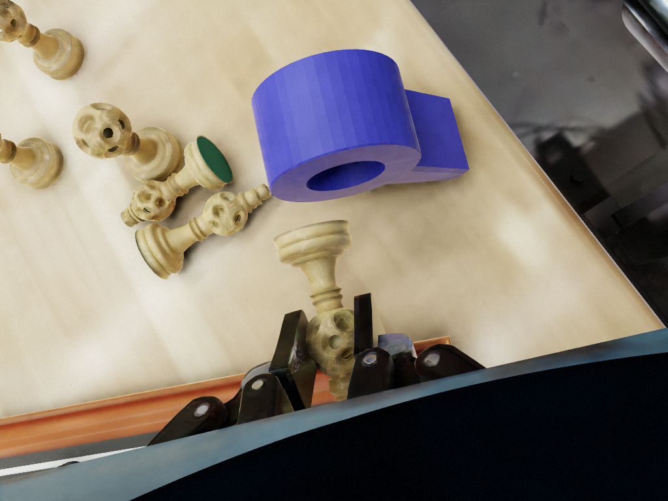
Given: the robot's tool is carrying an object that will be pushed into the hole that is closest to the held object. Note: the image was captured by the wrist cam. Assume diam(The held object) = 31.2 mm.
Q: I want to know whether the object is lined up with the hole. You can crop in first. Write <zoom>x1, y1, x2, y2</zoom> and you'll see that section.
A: <zoom>150, 90, 470, 410</zoom>
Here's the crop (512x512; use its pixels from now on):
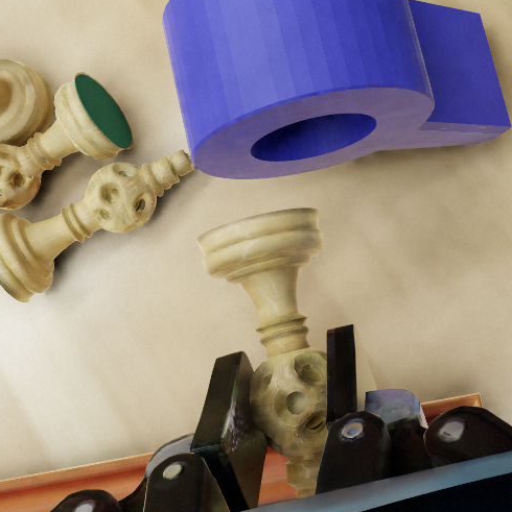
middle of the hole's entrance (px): (313, 138)

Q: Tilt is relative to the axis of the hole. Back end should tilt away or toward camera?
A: toward
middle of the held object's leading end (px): (257, 227)
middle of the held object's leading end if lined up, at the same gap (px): (330, 208)

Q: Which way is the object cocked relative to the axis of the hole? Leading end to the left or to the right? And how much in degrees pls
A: 1° left

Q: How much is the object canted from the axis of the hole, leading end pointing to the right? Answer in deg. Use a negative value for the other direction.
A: -1
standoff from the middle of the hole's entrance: 18.1 mm
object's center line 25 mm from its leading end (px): (281, 325)
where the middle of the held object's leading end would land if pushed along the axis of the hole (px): (242, 158)

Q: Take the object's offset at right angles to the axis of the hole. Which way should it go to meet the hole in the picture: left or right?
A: Right
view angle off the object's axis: 80°
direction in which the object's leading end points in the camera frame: [-0.24, -0.96, 0.13]
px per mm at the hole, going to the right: 4.0
